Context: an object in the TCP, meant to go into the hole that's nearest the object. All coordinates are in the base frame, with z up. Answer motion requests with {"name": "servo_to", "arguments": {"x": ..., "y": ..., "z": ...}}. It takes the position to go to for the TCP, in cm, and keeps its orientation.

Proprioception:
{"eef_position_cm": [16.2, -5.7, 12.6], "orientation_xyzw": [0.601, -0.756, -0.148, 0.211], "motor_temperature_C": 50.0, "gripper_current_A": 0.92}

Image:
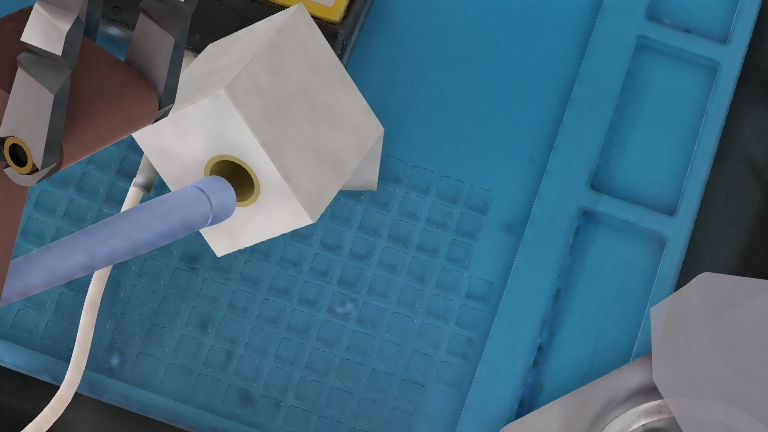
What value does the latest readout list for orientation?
[0.601, -0.756, -0.148, 0.211]
